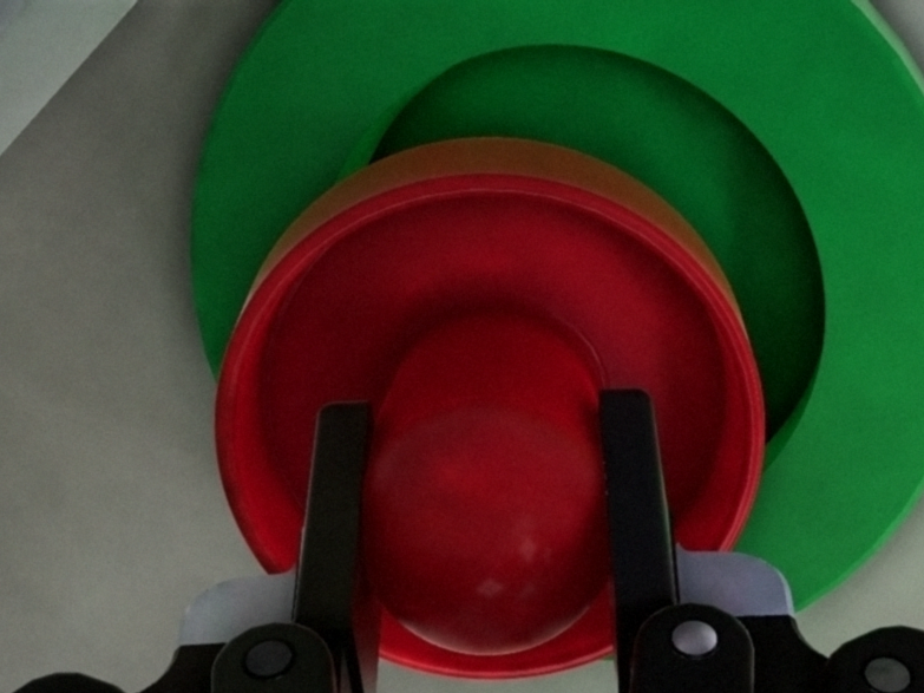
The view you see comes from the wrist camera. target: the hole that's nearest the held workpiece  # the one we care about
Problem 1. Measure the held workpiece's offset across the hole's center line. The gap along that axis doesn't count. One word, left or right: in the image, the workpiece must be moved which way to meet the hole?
right
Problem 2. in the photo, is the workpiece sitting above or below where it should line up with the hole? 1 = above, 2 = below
2
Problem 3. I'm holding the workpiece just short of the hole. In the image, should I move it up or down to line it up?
up
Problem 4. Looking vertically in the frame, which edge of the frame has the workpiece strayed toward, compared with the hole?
The bottom edge
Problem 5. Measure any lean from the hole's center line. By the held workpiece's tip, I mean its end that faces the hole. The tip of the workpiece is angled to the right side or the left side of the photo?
It is angled to the left side.
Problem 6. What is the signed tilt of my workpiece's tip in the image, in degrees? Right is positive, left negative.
-15°
